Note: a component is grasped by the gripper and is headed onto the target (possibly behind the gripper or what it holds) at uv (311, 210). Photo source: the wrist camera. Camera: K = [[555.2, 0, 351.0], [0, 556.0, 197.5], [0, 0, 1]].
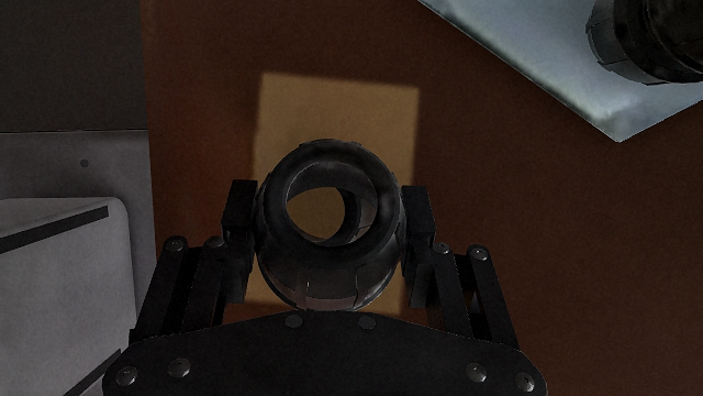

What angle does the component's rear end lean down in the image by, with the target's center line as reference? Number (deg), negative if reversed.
-27

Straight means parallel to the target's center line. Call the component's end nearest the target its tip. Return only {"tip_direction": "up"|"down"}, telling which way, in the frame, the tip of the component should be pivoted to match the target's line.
{"tip_direction": "up"}

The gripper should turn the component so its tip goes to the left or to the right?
So the tip goes to the right.

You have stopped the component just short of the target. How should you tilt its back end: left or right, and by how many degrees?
Left, 8°

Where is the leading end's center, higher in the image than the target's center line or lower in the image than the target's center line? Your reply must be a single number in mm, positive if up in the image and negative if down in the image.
-9.1

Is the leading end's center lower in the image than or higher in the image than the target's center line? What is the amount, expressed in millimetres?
Lower, 9.1 mm
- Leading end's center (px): [328, 244]
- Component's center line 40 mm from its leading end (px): [331, 207]
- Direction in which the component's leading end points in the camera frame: [-0.06, 0.32, 0.95]

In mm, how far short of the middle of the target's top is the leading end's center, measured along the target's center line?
Unclear when looking along the axis: probably 5 to 26 mm. A look from the side would help.
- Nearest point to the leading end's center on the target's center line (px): [305, 216]
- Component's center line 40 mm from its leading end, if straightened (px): [308, 279]
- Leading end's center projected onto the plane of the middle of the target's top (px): [332, 236]
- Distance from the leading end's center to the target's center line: 11.6 mm
